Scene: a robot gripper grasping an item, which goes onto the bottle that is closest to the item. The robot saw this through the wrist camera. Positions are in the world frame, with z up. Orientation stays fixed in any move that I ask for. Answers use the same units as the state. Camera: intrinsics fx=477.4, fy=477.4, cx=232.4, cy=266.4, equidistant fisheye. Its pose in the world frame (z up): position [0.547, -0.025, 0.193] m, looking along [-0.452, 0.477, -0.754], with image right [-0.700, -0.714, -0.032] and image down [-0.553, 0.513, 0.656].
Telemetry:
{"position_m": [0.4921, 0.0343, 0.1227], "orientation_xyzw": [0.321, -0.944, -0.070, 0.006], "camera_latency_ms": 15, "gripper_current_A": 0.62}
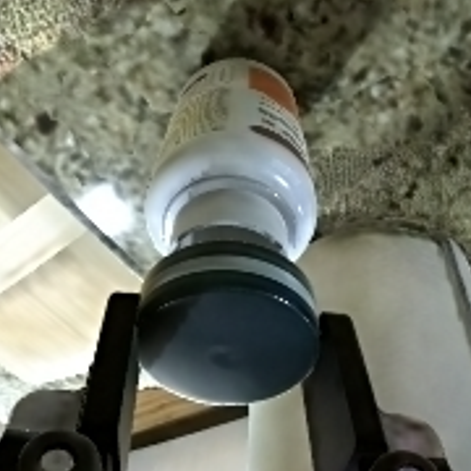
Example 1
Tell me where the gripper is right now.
[0.4921, 0.0343, 0.1227]
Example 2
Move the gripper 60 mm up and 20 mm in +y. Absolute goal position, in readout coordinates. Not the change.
[0.4921, 0.0543, 0.1827]
